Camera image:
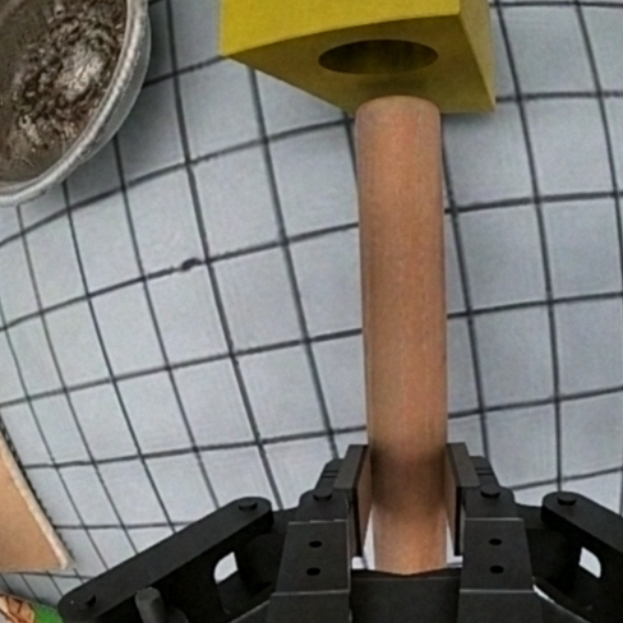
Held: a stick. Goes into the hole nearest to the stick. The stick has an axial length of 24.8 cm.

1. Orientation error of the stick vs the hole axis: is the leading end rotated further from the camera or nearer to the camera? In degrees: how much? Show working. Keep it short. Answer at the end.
If it were straight, the stick would be seen about 76° from end-on
It's seen about 68° from end-on
Its back end leans 76 - 68 = 8° nearer to the camera, so its leading end points further from the camera
So: Further, 8°
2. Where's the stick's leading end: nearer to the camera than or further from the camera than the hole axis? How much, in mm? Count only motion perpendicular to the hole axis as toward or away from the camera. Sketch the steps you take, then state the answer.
Leading end at (396, 106), hole at (377, 58)
Gap along the axis ≈ 8.1 mm
Pushed straight in, it lands at (396, 83)
Its miss has a component of 25.6 px further from the camera
Scale that way ≈ 0.94 px/mm
Offset = 25.6 / 0.94 = 27.2 mm
So: Further, 27.2 mm
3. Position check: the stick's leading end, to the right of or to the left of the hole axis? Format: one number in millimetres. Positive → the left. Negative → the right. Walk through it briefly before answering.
Leading end at (396, 106), hole at (377, 58)
Gap along the axis ≈ 8.1 mm
Pushed straight in, it lands at (396, 83)
Its miss has a component of 17.3 px to the right
Scale that way ≈ 3.35 px/mm
Offset = 17.3 / 3.35 = 5.2 mm
So: -5.2
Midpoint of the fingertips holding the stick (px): (407, 478)
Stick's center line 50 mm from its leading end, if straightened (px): (400, 253)
